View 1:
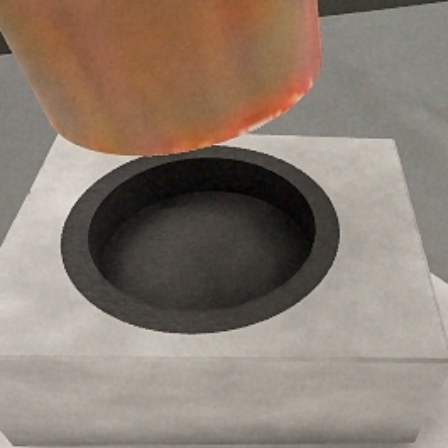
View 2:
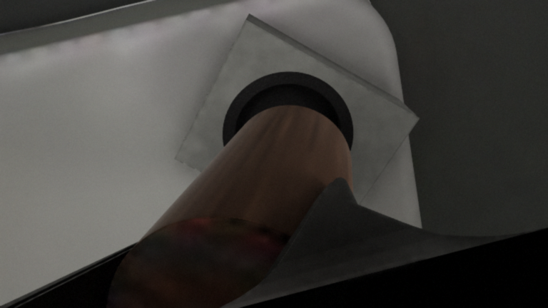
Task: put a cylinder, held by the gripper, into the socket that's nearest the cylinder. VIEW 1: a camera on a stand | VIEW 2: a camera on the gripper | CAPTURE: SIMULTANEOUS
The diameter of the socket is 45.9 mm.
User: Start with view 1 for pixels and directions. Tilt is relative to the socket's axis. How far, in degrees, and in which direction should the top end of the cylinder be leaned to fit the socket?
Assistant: 9.9° to the right
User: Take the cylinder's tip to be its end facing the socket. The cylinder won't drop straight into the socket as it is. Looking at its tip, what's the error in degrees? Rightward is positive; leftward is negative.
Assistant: +9.9°
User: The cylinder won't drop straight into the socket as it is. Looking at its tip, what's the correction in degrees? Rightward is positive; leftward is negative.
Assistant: -9.9°
